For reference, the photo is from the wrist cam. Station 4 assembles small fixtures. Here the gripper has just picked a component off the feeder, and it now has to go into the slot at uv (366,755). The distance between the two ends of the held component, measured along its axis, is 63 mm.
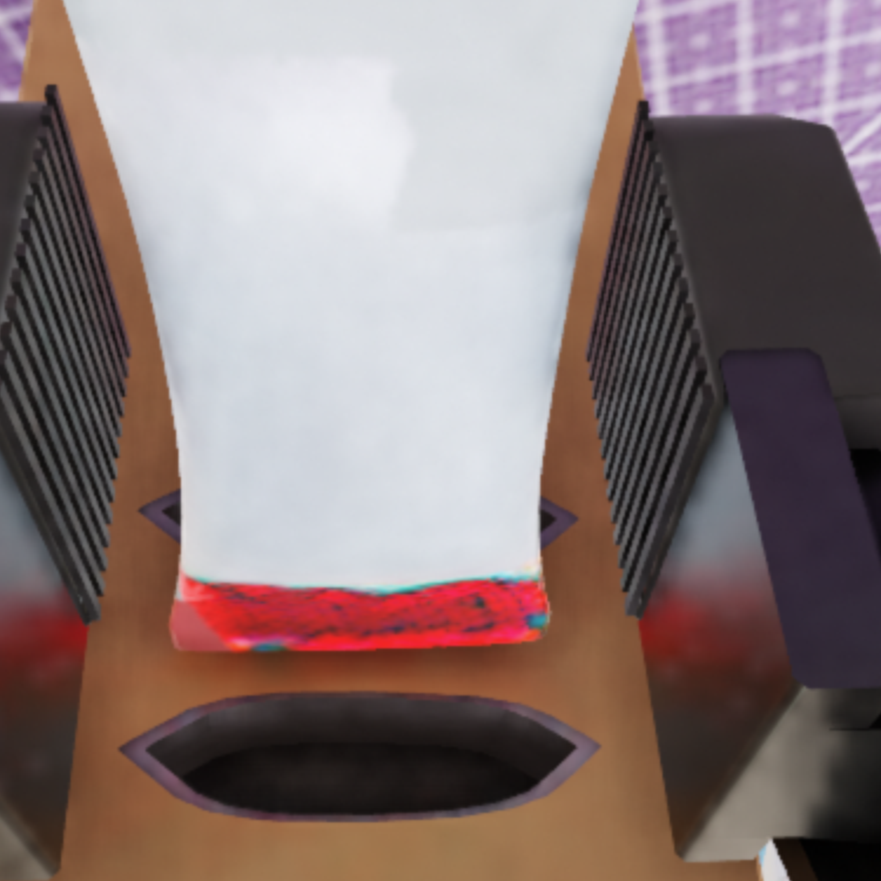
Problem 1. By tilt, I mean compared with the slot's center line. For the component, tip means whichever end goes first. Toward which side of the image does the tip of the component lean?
Right

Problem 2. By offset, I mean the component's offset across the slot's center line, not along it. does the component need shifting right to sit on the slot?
yes

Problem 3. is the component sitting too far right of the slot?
no

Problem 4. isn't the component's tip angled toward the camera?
yes

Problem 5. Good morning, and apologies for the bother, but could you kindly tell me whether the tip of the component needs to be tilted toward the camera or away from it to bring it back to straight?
Away

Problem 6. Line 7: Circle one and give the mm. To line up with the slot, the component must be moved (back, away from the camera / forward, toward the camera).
Forward, toward the camera, 7.9 mm

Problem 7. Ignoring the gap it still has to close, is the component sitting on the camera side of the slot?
No
